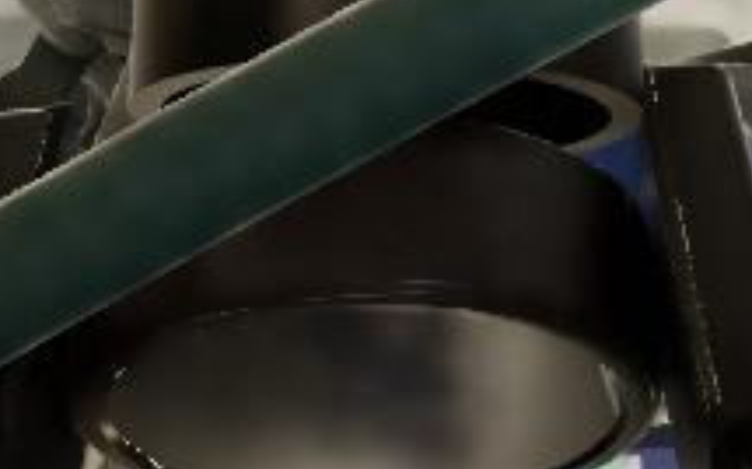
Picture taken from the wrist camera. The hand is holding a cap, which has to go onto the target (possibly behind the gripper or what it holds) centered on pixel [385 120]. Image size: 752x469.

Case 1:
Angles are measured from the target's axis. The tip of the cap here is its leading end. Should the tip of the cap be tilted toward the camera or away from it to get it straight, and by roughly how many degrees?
Toward the camera, 18°
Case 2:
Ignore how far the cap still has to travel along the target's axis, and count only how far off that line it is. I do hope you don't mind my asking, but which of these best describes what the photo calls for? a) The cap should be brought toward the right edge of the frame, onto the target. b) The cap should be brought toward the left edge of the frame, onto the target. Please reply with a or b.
a
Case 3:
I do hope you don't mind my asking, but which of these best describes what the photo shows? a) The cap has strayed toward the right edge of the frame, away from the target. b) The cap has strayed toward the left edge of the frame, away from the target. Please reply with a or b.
b
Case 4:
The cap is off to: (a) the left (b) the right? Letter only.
a
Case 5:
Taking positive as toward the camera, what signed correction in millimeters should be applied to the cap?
+6.0 mm
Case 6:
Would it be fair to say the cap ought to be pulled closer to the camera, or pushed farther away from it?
pulled
